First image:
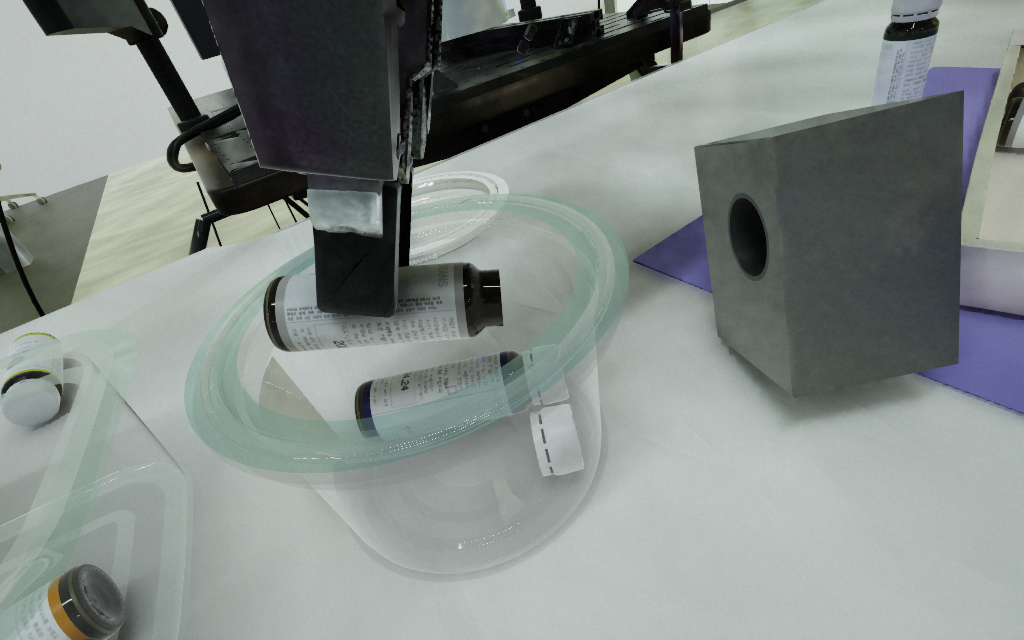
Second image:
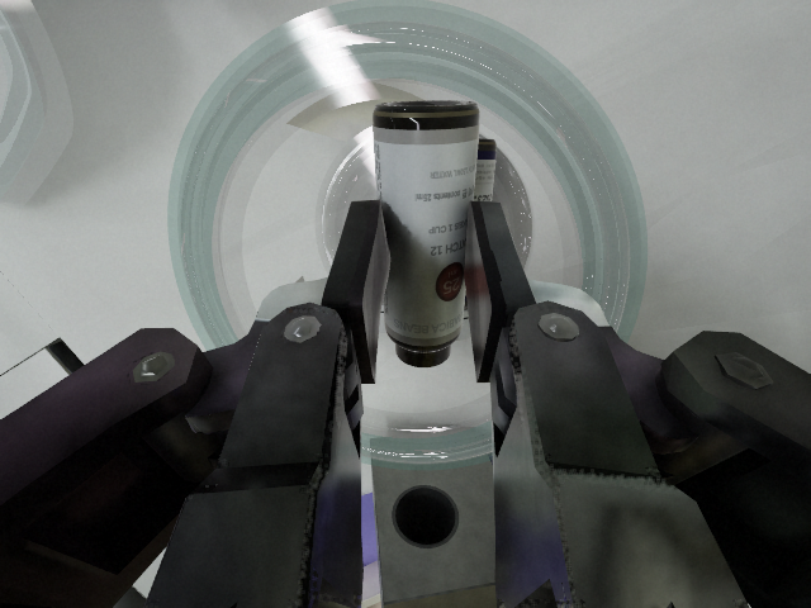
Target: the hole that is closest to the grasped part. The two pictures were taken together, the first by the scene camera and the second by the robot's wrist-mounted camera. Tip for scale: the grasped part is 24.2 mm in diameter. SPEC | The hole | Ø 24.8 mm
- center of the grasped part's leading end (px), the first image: (501, 297)
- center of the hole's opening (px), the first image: (747, 237)
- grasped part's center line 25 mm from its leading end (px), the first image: (422, 303)
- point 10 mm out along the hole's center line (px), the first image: (715, 245)
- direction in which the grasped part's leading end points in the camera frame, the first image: [1.00, -0.08, 0.02]
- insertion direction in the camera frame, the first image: [0.97, -0.22, -0.06]
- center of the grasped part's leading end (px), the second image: (423, 348)
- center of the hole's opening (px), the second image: (425, 514)
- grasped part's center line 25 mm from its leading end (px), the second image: (423, 281)
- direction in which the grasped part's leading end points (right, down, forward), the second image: [0.02, 0.84, 0.54]
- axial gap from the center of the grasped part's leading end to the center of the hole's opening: 0.0790 m
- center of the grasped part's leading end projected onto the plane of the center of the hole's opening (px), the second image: (420, 514)
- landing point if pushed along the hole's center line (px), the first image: (750, 239)
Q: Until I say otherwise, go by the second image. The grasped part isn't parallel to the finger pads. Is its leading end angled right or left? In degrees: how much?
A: 0°
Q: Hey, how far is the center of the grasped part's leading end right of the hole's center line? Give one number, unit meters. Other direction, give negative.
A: -0.0022
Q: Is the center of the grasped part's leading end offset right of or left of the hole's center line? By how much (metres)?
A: 0.0022 m left
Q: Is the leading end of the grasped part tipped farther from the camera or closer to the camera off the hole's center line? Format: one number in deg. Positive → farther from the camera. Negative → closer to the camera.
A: 10
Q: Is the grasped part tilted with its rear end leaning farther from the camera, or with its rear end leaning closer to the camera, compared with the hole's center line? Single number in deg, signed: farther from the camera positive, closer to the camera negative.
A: -10
